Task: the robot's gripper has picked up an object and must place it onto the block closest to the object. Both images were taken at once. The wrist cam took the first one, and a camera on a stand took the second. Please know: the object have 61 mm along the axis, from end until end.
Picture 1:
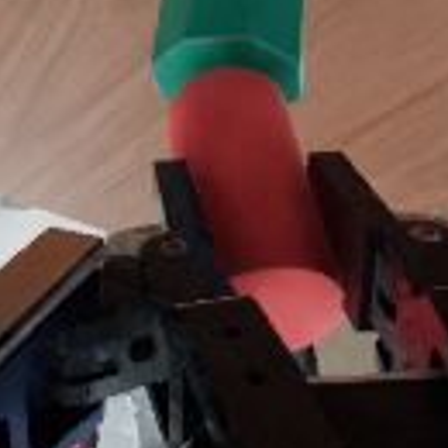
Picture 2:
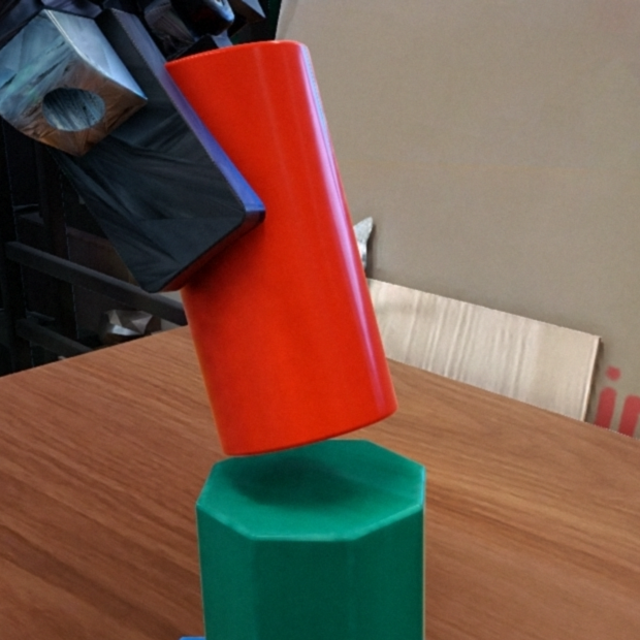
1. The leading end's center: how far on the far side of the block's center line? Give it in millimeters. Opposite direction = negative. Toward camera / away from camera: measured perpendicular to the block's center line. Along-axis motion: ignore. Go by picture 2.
+0.3
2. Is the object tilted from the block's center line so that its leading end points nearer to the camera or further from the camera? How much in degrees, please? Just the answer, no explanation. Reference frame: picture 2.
Nearer, 16°
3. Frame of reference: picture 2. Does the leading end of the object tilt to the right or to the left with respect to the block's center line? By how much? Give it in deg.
Right, 12°
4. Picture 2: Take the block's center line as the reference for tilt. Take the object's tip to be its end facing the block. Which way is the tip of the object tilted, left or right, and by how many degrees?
Right, 12 degrees
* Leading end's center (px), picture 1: (225, 112)
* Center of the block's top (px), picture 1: (226, 83)
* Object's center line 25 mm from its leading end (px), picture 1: (240, 184)
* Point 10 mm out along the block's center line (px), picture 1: (223, 116)
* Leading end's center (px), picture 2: (311, 431)
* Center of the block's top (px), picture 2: (313, 482)
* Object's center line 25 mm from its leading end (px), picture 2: (273, 284)
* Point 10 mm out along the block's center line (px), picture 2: (311, 427)
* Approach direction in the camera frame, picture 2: [0.00, 0.93, 0.37]
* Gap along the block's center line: 9.1 mm
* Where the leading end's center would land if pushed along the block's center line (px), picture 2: (313, 481)
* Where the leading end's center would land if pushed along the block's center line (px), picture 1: (227, 83)
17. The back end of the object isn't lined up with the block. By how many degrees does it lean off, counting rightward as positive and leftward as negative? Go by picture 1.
+11°
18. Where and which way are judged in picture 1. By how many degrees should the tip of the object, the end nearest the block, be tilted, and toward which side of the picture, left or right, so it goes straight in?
11° to the right
